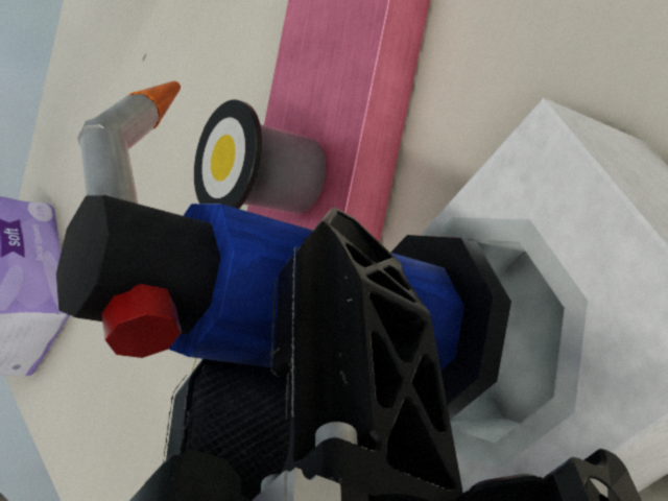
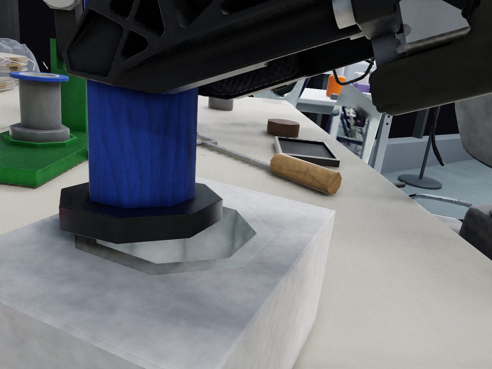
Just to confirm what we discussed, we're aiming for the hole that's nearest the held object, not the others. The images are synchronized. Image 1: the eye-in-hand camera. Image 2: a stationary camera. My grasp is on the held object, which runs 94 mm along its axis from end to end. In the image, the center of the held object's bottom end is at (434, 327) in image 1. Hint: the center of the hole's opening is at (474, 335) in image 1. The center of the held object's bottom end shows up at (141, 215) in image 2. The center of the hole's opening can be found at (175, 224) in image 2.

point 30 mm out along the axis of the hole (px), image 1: (389, 330)
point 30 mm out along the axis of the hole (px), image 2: (181, 132)
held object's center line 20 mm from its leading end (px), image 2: (142, 151)
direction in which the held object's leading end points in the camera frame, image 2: [-0.06, 0.97, 0.23]
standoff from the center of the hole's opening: 3.4 mm
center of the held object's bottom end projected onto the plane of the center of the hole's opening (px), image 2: (141, 225)
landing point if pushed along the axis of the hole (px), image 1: (442, 328)
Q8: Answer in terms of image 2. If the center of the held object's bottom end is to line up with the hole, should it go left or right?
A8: right
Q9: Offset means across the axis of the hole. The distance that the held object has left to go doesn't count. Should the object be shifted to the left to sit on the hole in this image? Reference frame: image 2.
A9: No
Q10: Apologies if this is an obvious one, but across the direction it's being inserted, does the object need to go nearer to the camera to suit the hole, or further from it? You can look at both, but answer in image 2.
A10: further
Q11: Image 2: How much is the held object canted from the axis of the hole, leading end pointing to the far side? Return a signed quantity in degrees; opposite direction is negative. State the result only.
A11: -4.9
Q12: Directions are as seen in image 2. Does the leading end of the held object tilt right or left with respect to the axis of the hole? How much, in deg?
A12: right, 2.1°
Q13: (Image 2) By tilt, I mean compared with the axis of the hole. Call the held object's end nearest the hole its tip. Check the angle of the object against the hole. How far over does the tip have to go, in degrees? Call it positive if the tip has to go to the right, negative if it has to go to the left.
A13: -2.1°
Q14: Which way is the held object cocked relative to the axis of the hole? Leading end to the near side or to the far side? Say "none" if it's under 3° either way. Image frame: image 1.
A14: none
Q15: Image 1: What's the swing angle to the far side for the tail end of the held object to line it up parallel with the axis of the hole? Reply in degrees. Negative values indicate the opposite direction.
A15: -0.6
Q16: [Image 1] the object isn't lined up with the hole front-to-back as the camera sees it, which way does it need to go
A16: forward, toward the camera
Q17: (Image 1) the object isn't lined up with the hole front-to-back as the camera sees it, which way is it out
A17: back, away from the camera
